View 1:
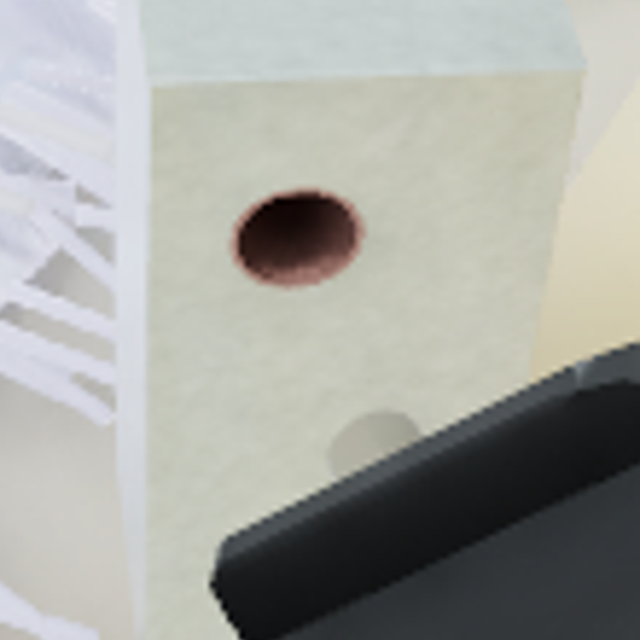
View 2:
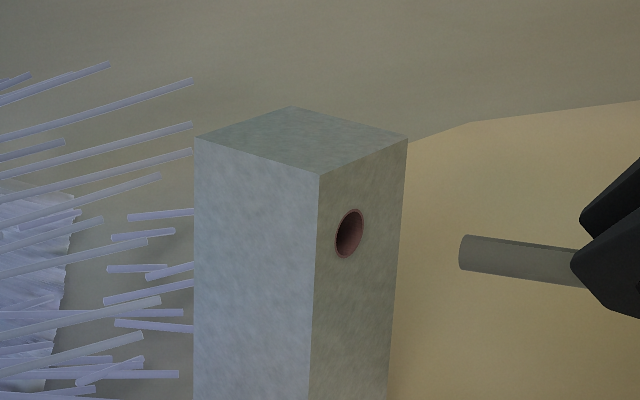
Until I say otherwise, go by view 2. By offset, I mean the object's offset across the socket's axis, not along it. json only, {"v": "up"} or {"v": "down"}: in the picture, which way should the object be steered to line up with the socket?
{"v": "down"}
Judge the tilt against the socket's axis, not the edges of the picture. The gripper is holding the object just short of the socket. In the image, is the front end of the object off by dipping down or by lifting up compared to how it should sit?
down
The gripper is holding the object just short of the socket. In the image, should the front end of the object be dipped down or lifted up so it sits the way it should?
up
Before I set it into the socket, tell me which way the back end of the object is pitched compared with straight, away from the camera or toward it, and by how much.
Away from the camera by 9°
